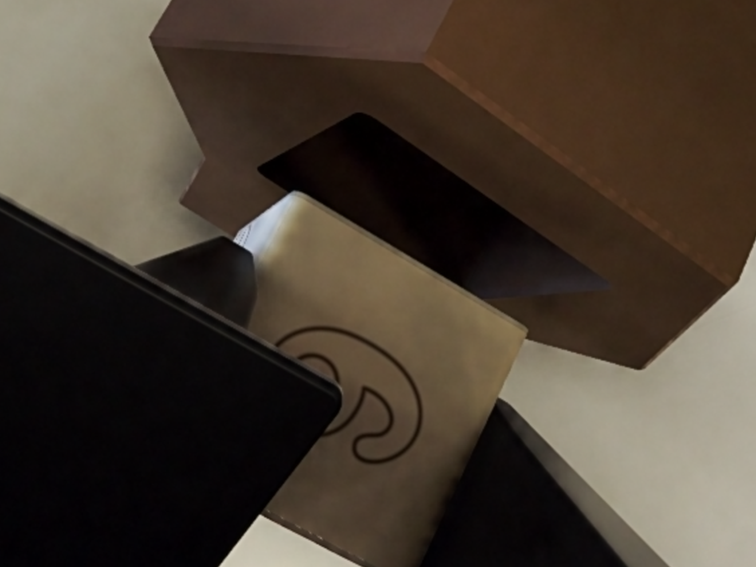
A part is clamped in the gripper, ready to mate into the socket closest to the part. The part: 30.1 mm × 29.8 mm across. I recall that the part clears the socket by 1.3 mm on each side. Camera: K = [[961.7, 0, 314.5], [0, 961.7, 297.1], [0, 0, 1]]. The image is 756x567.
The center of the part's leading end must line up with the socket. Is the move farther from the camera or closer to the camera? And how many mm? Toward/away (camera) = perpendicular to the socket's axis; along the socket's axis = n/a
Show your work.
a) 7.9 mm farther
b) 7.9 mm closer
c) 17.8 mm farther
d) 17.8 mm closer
Leading end at [371, 275], socket at [418, 223]
Gap along the axis ≈ 5.7 mm
Pushed straight in, it lands at [392, 234]
Its miss has a component of 22.0 px farther from the camera
Scale that way ≈ 2.77 px/mm
Offset = 22.0 / 2.77 = 7.9 mm
=> b
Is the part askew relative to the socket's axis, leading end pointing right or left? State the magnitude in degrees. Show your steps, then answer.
Leading end at [371, 275]
10 mm back along its center line: [333, 349]
If it were straight, that would be at [333, 349]
The difference has a component of 0.2 px right
At about 8.61 px/mm, that's 0.2 / 8.61 = 0.0 mm
Its tail end leans asin(0.0 / 10) = 0° that way
=> 0°
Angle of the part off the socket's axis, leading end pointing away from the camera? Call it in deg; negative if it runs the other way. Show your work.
If it were straight, the part would be seen about 75° from end-on
It's seen about 76° from end-on
Its tail end leans 76 - 75 = 1° farther from the camera, so its leading end points closer to the camera
=> -1
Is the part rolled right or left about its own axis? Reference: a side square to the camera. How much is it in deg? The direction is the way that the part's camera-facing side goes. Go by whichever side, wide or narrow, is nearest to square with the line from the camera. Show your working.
Across its leading end, its midline runs from [263, 212] to [473, 335]
Square to the camera, that would run from [259, 219] to [484, 332]
So it's rolled about 14° right
=> right, 14°
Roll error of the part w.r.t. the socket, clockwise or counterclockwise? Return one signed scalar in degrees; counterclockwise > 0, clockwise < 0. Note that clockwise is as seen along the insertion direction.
6
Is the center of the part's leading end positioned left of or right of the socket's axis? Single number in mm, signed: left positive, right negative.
2.1
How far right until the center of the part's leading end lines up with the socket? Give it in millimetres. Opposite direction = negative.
2.1
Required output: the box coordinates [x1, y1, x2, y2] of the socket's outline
[252, 109, 619, 301]
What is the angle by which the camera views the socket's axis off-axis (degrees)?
71°
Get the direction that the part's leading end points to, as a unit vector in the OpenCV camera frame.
[0.45, -0.87, 0.20]
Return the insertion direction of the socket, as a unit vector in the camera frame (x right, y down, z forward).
[0.45, -0.86, 0.22]
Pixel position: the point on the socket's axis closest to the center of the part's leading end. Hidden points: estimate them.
[396, 266]
